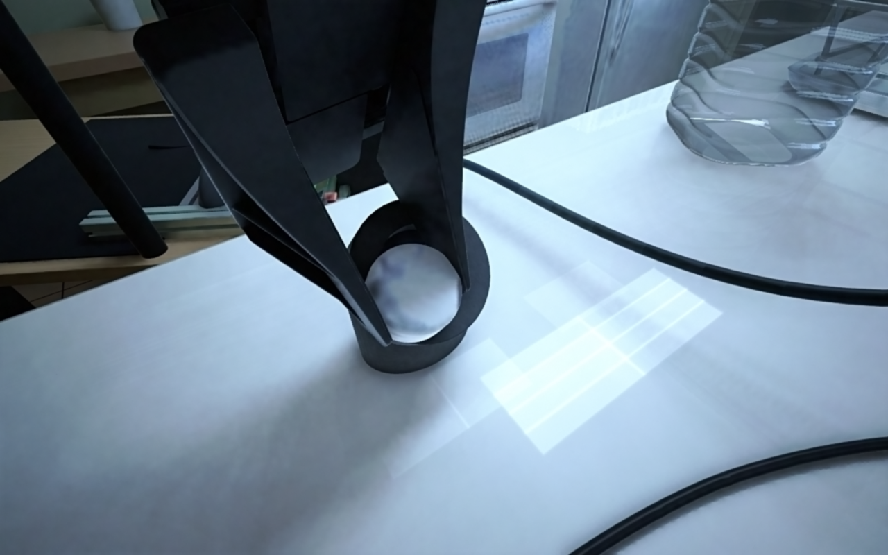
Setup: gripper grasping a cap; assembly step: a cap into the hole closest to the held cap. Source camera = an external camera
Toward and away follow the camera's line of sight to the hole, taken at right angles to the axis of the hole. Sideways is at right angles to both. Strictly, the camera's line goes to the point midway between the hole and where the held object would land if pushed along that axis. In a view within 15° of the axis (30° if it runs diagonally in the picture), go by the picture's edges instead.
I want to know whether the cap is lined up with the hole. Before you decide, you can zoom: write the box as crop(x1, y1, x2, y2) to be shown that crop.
crop(310, 160, 580, 430)
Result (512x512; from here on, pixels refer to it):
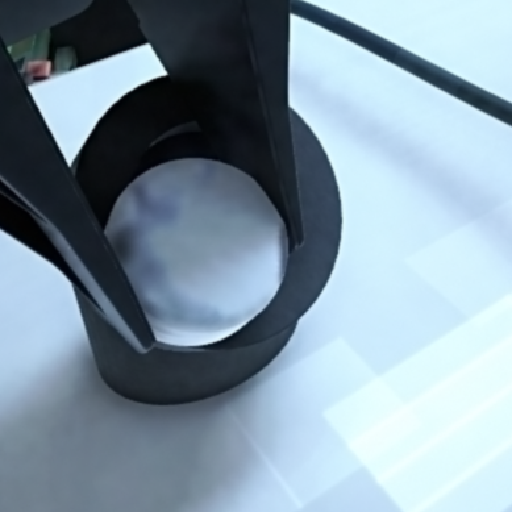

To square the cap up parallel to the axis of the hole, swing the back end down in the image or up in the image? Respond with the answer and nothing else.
down

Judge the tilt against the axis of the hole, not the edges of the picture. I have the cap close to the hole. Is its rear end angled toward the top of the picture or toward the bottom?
Top

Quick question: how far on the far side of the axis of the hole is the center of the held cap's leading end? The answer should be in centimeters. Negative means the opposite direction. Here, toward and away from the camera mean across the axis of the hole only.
-1.65

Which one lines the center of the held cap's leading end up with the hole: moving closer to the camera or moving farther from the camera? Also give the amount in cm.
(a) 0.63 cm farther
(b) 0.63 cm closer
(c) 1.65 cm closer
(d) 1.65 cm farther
d

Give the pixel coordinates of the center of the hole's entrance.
[217, 205]

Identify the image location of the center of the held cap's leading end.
[186, 261]

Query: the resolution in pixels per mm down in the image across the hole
3.9

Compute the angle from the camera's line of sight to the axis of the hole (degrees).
23

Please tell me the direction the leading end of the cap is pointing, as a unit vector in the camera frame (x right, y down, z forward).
[-0.27, 0.32, 0.91]

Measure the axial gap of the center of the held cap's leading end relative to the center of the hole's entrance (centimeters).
0.56

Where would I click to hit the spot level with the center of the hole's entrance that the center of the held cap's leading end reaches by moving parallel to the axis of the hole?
[179, 264]

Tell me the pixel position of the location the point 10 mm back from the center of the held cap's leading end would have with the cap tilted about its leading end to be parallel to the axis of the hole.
[199, 256]
